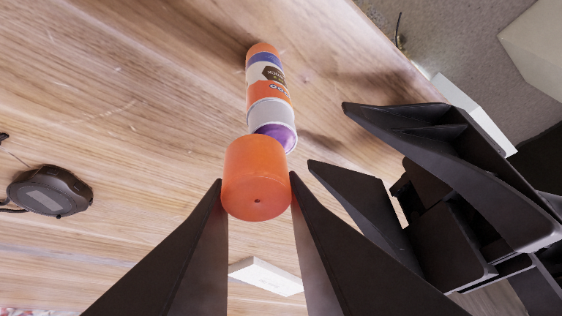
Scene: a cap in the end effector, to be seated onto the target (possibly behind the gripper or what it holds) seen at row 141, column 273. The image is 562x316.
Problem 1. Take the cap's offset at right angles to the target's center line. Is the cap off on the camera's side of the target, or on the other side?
the camera's side
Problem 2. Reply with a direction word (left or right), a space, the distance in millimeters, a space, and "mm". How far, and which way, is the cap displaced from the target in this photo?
left 9 mm
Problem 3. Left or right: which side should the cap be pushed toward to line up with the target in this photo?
right
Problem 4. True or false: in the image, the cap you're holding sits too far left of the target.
True
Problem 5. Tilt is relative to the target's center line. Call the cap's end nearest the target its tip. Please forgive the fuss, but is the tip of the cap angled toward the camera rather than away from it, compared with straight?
No
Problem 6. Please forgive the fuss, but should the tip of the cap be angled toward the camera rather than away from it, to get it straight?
Yes
